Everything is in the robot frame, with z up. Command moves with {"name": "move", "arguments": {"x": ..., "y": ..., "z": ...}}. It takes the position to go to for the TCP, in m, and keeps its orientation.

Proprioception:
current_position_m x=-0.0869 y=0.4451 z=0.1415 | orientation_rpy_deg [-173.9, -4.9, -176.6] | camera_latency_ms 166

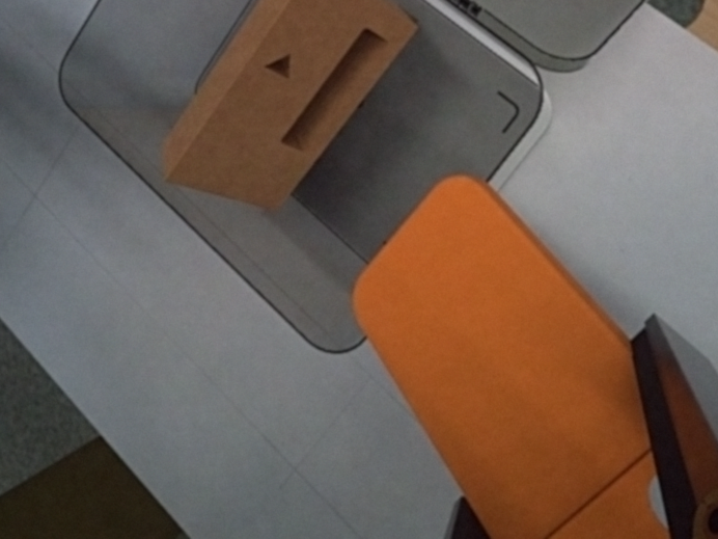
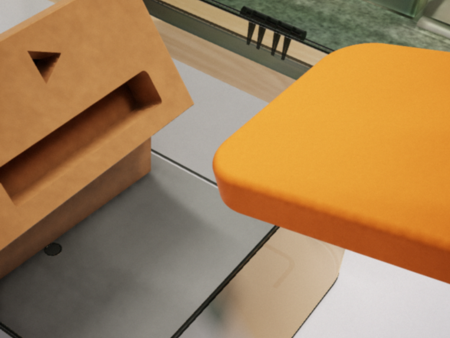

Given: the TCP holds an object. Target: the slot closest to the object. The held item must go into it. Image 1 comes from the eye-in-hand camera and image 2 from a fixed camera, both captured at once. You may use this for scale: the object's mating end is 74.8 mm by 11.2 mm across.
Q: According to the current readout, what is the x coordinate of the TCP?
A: -0.0869

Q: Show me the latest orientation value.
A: [-173.9, -4.9, -176.6]

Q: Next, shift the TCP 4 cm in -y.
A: {"name": "move", "arguments": {"x": -0.0869, "y": 0.4051, "z": 0.1415}}
